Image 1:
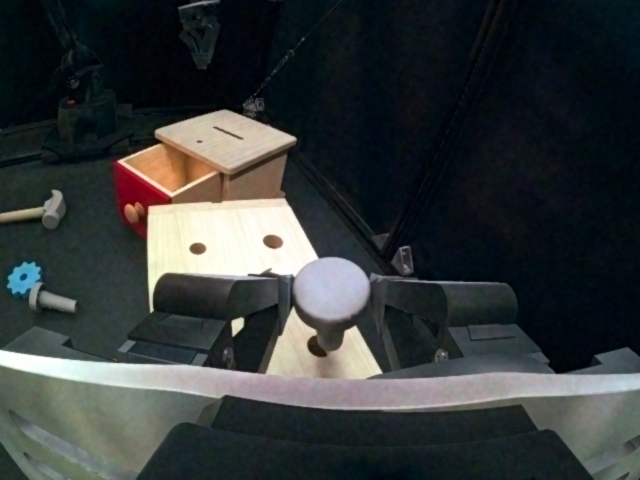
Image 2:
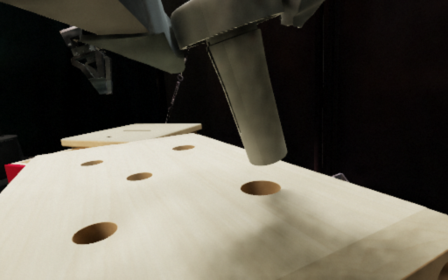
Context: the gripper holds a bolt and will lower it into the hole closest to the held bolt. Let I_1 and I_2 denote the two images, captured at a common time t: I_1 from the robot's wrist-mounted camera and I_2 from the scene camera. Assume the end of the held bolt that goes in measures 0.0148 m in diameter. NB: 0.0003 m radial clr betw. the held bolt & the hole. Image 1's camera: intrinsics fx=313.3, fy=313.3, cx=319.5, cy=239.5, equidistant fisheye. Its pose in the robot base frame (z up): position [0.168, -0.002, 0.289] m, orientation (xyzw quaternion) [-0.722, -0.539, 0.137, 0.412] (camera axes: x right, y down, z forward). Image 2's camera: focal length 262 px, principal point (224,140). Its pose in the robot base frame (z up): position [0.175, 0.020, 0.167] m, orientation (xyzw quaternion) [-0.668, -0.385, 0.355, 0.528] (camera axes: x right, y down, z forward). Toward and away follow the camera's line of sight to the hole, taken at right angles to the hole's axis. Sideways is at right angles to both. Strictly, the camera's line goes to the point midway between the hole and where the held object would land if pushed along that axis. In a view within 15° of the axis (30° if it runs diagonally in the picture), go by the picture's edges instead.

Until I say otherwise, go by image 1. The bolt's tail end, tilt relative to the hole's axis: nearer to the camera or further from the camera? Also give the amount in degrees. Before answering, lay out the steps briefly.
Leading end at (330,340)
50 mm back along its center line: (331,292)
If it were straight, that would be at (360,283)
The difference has a component of 17.7 px nearer to the camera
At about 1.59 px/mm, that's 17.7 / 1.59 = 11.1 mm
Its tail end leans asin(11.1 / 50) = 13° that way, so its leading end points further from the camera
So: 13° nearer
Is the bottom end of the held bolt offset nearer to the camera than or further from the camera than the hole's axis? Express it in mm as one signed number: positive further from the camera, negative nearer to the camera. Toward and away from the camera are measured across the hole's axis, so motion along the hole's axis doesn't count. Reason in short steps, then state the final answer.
Image 1: leading end at (330,340), hole at (319,346)
Image 2: leading end at (268,156), hole at (260,187)
Let g be the gap along the axis, d the offset away from image 1's camera, and s the offset to the right in image 1
s ≈ 3.8 mm
In image 1 it looks 5.7 mm out along the axis: 0.55 g + 0.83 d - 0.01 s = 5.7
In image 2 it looks 11.3 mm out along the axis: 0.93 g + 0.36 d - 0.08 s = 11.3
Solving: g = 13.2 mm, d = -1.8 mm
So: -1.8
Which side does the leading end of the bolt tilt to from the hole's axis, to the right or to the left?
Right
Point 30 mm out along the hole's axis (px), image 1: (333,318)
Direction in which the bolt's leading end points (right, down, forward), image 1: [0.02, 0.68, 0.74]
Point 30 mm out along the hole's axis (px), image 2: (257,110)
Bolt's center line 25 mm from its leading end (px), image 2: (248,92)
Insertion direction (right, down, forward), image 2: [0.07, 0.98, 0.19]
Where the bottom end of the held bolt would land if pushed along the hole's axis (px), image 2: (269,189)
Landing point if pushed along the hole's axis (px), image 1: (324,351)
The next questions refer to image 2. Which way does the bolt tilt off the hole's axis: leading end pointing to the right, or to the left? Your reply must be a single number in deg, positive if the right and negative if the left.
13
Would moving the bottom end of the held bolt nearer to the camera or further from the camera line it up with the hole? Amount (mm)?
2.6 mm further
